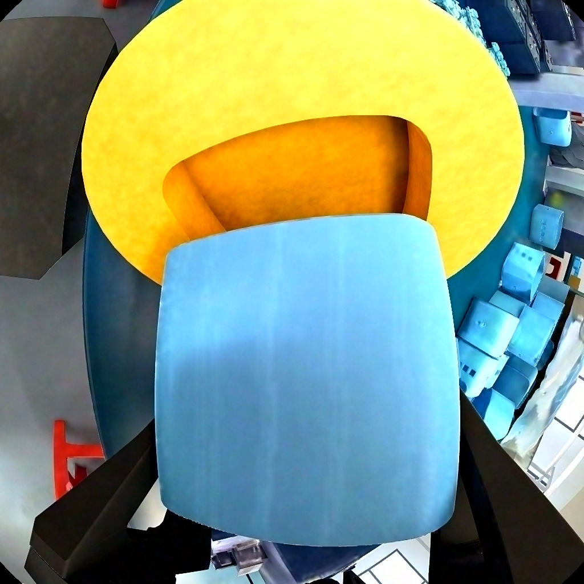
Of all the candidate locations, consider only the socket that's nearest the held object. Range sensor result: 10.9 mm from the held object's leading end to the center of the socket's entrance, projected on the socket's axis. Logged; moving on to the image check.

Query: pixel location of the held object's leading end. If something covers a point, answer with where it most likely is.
x=308, y=278
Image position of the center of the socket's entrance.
x=308, y=233
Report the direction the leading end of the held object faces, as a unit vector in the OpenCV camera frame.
[-0.02, -0.95, 0.30]
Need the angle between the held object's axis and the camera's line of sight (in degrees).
70°
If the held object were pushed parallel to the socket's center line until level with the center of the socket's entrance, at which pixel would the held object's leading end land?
x=307, y=251
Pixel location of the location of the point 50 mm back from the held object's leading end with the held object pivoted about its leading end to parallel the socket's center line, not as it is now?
x=314, y=441
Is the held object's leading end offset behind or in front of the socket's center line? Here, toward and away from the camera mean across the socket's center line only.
Behind
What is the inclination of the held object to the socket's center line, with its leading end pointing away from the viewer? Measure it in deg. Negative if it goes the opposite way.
-11
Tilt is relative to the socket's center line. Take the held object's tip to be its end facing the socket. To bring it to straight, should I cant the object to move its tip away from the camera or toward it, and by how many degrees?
Tip away from the camera, 11°
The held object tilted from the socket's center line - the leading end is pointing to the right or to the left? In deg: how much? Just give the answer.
Right, 1°
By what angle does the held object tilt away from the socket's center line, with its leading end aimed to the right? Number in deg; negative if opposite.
1
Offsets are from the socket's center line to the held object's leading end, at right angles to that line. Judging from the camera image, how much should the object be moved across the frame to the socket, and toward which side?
1 mm toward the right
